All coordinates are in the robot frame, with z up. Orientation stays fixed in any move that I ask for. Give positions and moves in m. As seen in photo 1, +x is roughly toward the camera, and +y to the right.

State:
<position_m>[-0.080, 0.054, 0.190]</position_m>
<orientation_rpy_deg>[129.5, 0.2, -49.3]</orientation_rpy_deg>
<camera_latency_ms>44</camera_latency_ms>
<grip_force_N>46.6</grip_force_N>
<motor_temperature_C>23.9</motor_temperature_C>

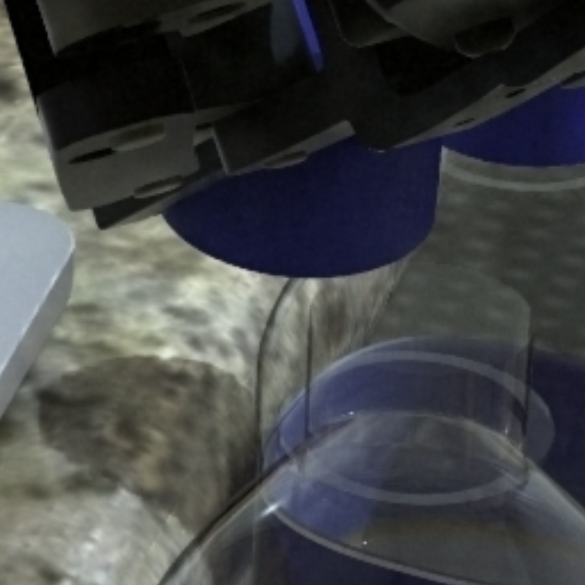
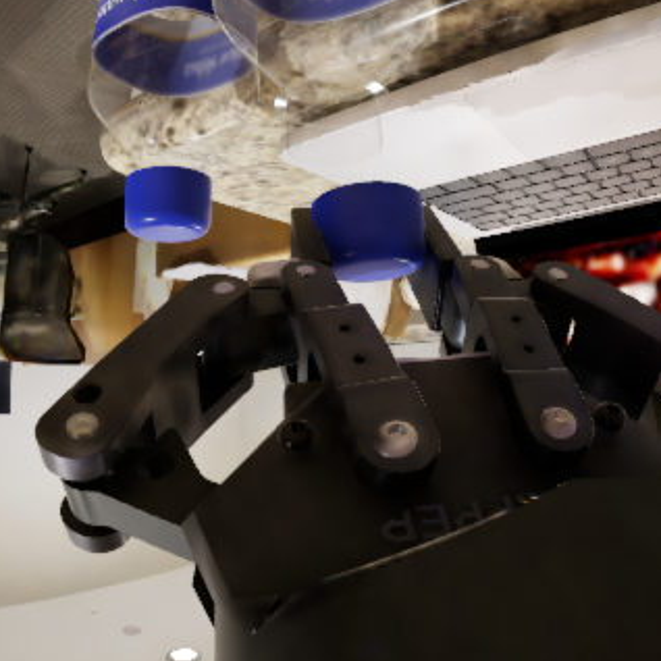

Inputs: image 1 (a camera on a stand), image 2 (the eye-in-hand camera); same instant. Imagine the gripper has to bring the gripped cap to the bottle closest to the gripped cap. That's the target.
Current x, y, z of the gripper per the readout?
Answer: [-0.080, 0.054, 0.190]
